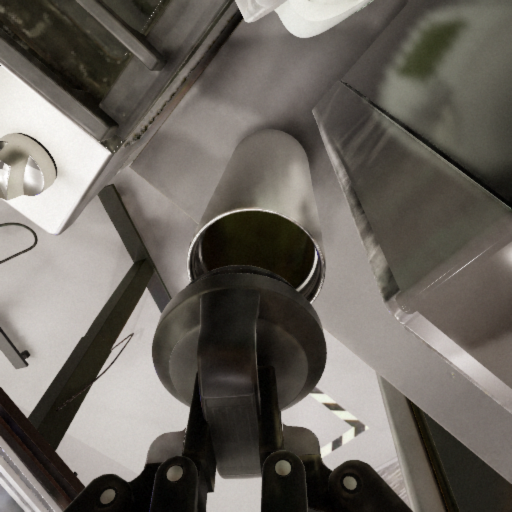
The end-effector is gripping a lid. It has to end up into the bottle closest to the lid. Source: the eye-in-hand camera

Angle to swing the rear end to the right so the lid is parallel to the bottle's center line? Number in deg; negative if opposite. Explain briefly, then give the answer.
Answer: Leading end at x=241, y=318
50 mm back along its center line: x=237, y=397
If it were straight, that would be at x=228, y=396
The difference has a component of 9.3 px to the right
At about 2.6 px/mm, that's 9.3 / 2.6 = 3.6 mm
Its rear end leans asin(3.6 / 50) = 4° that way, so its leading end points to the left
Answer: -4
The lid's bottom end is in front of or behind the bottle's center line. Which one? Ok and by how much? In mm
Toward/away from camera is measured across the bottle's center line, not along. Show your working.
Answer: Leading end at x=241, y=318, bottle at x=255, y=272
Gap along the axis ≈ 24.5 mm
Pushed straight in, it lands at x=245, y=290
Its miss has a component of 20.0 px away from the viewer
Scale that way ≈ 1.58 px/mm
Offset = 20.0 / 1.58 = 12.7 mm
Answer: 12.7 mm behind
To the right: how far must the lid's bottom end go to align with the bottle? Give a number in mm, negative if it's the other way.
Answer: 3.4
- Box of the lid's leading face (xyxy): [179, 263, 303, 365]
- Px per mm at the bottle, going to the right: 1.9
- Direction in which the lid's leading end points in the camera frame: [0.00, -0.48, 0.88]
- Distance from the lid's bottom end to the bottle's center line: 13.1 mm
